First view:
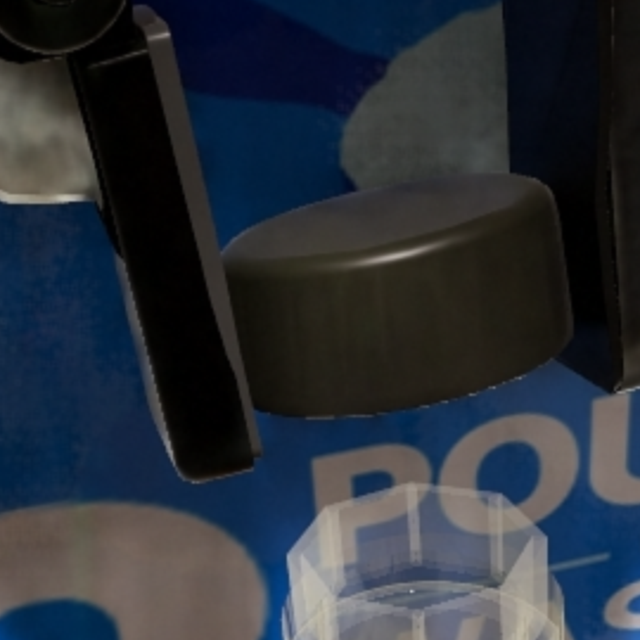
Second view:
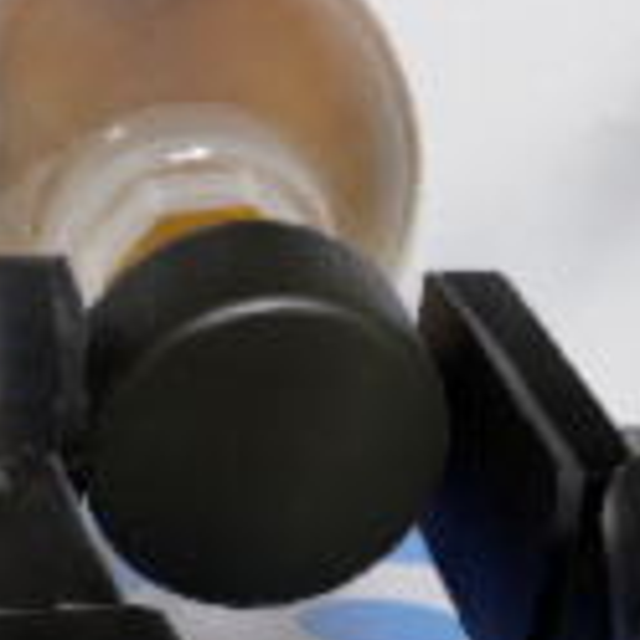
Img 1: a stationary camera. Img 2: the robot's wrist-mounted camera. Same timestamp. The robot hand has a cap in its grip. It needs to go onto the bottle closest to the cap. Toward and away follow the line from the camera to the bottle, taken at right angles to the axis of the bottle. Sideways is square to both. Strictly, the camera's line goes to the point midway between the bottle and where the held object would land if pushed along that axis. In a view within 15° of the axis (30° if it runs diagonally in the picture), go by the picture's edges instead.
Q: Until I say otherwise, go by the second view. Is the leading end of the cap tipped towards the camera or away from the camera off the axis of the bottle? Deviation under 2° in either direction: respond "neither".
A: towards

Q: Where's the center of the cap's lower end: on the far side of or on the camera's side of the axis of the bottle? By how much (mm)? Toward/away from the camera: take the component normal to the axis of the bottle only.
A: far side, 0.3 mm
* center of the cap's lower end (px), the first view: (400, 360)
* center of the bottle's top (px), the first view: (413, 544)
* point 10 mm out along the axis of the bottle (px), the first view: (408, 455)
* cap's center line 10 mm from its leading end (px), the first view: (383, 251)
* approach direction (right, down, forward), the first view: [0.18, 0.81, 0.55]
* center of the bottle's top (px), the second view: (215, 316)
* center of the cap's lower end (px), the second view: (243, 382)
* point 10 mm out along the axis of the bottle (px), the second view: (227, 346)
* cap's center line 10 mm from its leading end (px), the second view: (262, 442)
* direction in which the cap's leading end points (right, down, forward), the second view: [0.01, -0.42, 0.91]
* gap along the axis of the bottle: 19.8 mm
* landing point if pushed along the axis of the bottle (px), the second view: (217, 319)
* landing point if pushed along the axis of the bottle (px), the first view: (410, 543)
